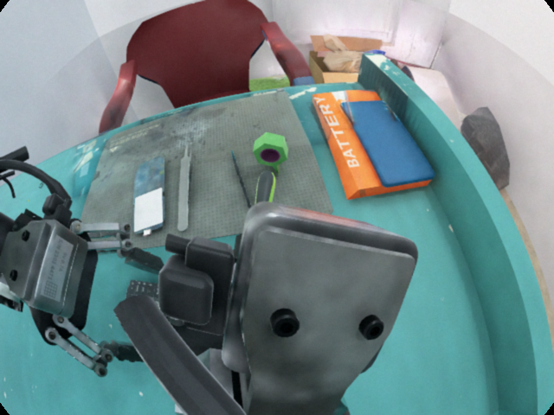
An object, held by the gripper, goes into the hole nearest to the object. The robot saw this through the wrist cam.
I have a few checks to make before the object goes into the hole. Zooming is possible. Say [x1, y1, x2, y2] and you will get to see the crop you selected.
[220, 130, 320, 230]
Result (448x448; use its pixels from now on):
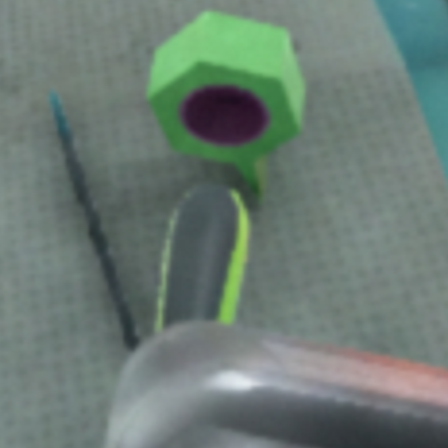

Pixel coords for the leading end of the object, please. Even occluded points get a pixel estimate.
(214,196)

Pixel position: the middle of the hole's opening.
(224,116)

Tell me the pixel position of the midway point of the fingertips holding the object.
(183,423)

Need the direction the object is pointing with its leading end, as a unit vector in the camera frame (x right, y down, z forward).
[0.09, -0.86, 0.50]

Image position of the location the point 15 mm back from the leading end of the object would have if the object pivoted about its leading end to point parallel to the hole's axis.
(207,249)
